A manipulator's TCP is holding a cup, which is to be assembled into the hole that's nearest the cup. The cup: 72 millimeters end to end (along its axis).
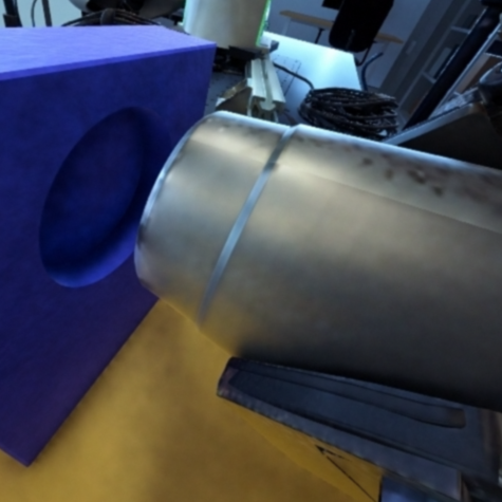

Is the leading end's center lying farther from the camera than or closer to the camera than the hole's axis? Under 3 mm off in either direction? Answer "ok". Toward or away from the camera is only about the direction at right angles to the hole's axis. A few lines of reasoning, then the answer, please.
Leading end at [186, 201], hole at [122, 203]
Gap along the axis ≈ 16.5 mm
Pushed straight in, it lands at [137, 178]
Its miss has a component of 1.9 px farther from the camera
Scale that way ≈ 1.82 px/mm
Offset = 1.9 / 1.82 = 1.0 mm
Final answer: ok
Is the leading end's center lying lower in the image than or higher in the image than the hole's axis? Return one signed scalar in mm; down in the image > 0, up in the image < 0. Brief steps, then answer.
Leading end at [186, 201], hole at [122, 203]
Gap along the axis ≈ 16.5 mm
Pushed straight in, it lands at [137, 178]
Its miss has a component of 29.1 px up in the image
Scale that way ≈ 3.52 px/mm
Offset = 29.1 / 3.52 = 8.3 mm
Final answer: -8.3
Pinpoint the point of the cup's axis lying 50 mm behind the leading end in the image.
[375, 293]
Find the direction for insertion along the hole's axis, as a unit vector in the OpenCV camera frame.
[-0.87, -0.42, 0.25]
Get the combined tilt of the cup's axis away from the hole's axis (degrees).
1 degree
